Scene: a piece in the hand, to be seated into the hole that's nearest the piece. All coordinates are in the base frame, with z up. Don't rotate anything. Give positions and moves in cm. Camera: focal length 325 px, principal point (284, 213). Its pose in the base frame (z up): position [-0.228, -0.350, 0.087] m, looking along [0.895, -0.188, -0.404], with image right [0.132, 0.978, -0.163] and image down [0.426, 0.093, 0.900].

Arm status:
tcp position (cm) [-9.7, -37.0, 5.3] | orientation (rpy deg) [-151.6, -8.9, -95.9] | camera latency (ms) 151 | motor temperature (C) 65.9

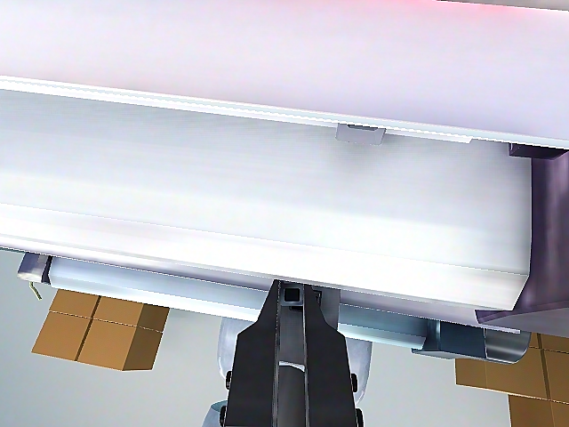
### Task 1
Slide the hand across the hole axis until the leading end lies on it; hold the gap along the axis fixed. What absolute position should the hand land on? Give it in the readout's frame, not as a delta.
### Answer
[-9.6, -36.4, 5.1]
